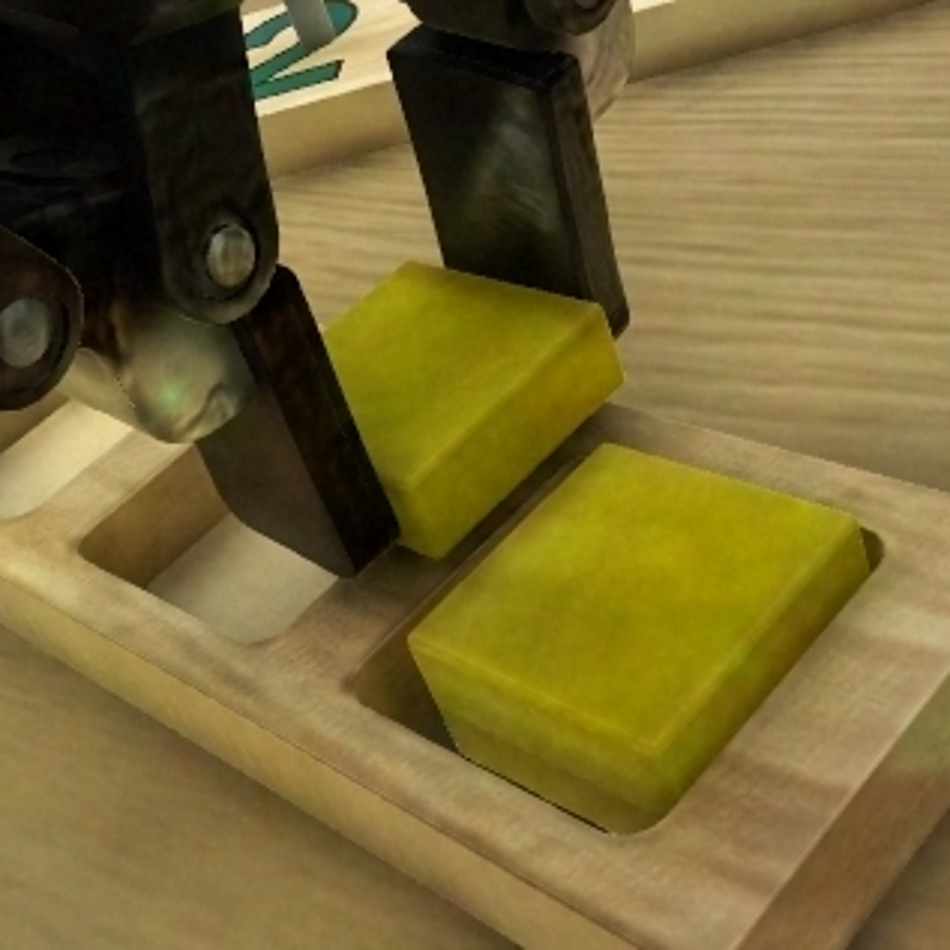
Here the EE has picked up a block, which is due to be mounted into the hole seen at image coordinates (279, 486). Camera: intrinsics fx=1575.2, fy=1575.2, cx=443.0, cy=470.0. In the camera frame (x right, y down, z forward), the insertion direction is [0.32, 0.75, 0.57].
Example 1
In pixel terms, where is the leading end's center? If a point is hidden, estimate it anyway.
x=439, y=435
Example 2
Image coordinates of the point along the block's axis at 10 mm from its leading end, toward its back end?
x=408, y=364
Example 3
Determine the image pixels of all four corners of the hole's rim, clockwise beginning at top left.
x=65, y=549, x=296, y=357, x=505, y=421, x=259, y=651
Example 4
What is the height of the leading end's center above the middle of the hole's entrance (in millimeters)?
3 mm
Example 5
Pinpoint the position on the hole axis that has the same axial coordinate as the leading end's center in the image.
x=270, y=467
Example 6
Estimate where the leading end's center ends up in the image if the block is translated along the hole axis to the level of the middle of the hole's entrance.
x=447, y=455
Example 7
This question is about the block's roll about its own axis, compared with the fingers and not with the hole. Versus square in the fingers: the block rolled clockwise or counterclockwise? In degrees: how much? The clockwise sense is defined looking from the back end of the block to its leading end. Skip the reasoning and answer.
0 degrees
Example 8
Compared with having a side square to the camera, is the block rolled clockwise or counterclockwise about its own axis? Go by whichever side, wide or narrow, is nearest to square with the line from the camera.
Counterclockwise
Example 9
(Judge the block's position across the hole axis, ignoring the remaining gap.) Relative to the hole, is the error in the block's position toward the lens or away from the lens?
Toward the lens
